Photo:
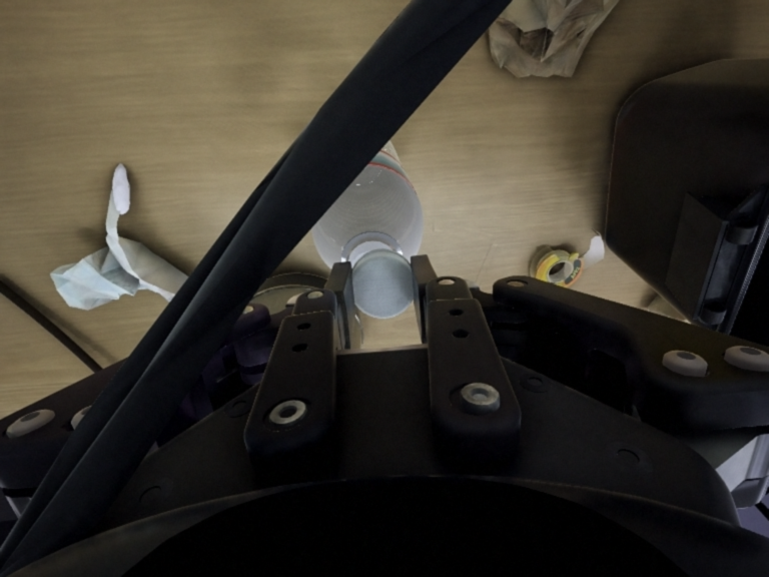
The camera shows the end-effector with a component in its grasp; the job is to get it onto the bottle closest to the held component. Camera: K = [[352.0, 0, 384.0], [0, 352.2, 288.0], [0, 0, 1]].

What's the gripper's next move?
Tilt the component's rear end 2° to the right and 15° further from the camera, pivoting on its leading end. Move the component 3.4 mm to the left. Then push it straight on.
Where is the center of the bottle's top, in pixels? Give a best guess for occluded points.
(373, 272)
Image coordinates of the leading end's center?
(382, 280)
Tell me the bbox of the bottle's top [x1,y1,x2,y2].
[349, 250, 398, 292]
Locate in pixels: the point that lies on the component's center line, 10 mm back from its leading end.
(382, 287)
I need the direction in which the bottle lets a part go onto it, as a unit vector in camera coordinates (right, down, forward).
[-0.09, -0.56, 0.82]
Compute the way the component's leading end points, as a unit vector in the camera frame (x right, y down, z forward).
[-0.02, -0.34, 0.94]
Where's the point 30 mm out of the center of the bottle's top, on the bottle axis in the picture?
(379, 314)
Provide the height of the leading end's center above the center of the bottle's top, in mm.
5.3
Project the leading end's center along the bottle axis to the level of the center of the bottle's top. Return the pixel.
(381, 273)
